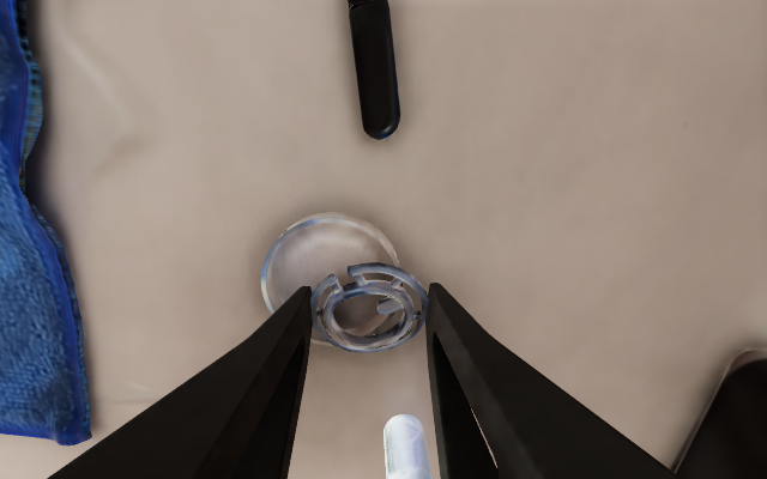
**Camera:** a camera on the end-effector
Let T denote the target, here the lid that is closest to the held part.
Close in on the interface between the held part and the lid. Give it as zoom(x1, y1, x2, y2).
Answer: zoom(240, 120, 550, 430)
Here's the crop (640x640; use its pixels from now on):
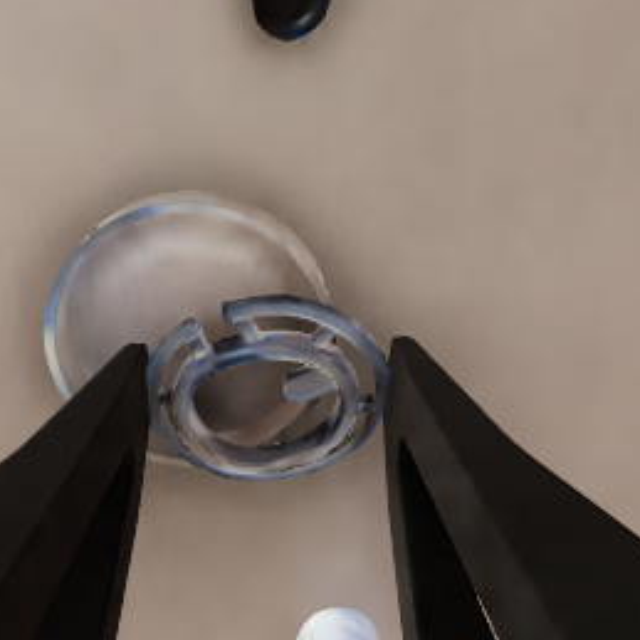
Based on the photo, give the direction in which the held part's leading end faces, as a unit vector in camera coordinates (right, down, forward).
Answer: [-0.01, -0.58, 0.82]
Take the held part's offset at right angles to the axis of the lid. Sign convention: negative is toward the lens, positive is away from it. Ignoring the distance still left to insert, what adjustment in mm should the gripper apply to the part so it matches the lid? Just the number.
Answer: -2.8
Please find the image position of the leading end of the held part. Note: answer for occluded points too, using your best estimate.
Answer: (262, 389)
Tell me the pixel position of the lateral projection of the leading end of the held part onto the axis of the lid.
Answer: (185, 364)
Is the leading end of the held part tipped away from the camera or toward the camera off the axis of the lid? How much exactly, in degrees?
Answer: Toward, 16.1°
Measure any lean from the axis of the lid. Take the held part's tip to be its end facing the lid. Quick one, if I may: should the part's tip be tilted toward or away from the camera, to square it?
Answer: Away
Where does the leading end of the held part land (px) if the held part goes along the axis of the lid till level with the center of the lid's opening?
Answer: (263, 367)
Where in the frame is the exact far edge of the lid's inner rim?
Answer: (177, 459)
